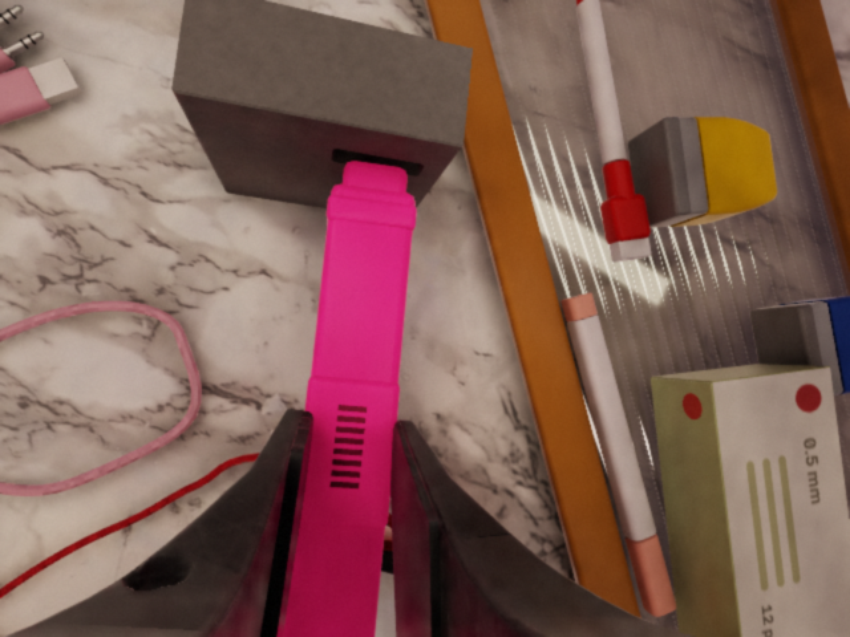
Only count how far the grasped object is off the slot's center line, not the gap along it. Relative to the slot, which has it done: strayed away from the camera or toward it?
away

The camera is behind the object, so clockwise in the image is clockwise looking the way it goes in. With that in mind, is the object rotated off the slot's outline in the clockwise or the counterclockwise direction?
It's rotated off in the counterclockwise direction.
